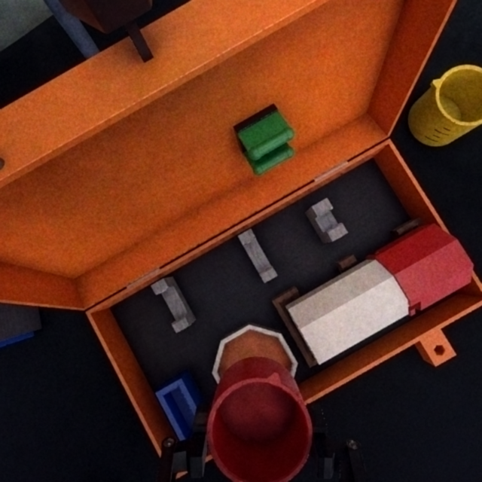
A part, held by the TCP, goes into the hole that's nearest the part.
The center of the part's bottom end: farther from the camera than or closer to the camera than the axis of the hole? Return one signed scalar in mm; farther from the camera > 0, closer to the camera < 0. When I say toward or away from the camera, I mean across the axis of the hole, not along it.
3
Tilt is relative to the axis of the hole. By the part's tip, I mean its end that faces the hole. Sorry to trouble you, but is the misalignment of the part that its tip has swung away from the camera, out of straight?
Yes
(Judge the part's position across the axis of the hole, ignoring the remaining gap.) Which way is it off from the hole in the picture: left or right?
Right
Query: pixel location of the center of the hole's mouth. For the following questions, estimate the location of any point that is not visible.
(254, 368)
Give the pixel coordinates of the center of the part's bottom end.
(257, 399)
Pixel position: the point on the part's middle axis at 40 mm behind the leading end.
(259, 430)
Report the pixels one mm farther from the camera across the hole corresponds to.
1.2
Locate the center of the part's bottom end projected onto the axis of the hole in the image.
(255, 394)
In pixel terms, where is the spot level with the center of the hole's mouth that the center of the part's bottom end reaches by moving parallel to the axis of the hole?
(256, 372)
